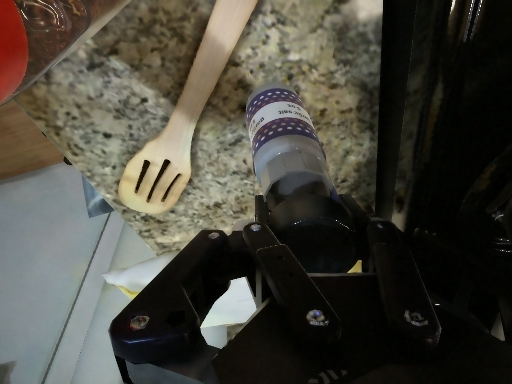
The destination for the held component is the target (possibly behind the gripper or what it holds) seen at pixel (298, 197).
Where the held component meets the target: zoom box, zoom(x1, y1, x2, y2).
zoom(220, 140, 390, 310)
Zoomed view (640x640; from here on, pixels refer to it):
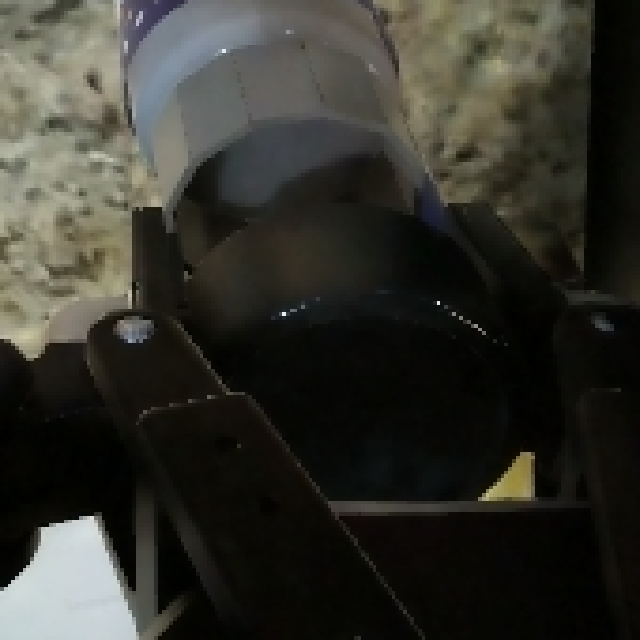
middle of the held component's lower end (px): [327, 327]
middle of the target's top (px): [293, 214]
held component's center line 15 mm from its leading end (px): [346, 399]
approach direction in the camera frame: [-0.09, -0.68, 0.73]
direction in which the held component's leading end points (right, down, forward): [-0.02, -0.53, 0.85]
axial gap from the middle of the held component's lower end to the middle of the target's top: 13.8 mm
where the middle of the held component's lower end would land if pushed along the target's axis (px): [307, 258]
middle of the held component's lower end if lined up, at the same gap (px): [313, 283]
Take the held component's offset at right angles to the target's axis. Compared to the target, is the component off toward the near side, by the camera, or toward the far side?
Toward the far side, 10.0 mm.
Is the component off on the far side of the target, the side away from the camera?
Yes
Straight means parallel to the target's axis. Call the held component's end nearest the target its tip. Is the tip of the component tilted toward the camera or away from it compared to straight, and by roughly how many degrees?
Away from the camera, 11°
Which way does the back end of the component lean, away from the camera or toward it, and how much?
Toward the camera, 11 degrees.
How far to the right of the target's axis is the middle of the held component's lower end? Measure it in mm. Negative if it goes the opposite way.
0.1
